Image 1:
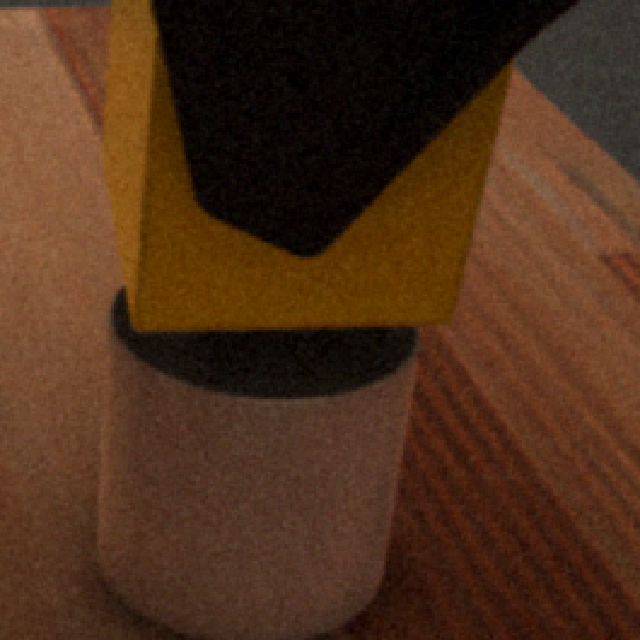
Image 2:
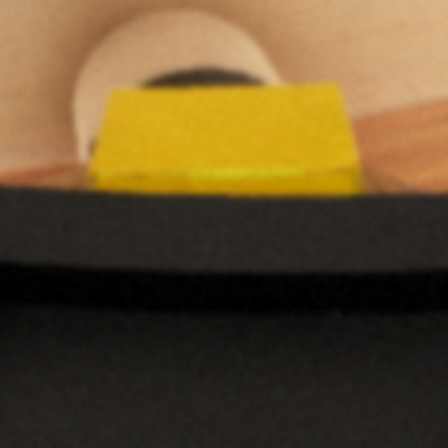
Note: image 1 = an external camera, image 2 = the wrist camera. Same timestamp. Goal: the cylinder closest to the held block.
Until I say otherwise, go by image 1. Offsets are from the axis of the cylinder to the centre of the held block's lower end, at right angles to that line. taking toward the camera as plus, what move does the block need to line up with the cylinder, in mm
+2.3 mm

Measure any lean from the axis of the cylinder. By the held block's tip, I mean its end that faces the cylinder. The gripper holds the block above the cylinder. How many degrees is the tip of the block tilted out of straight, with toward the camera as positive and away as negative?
-9°

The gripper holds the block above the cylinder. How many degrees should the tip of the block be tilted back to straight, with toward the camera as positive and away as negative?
+9°

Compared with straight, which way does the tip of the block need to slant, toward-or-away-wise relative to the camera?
Toward the camera

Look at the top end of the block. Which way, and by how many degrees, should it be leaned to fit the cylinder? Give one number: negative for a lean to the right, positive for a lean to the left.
+2°

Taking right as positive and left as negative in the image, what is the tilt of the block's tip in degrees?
-2°
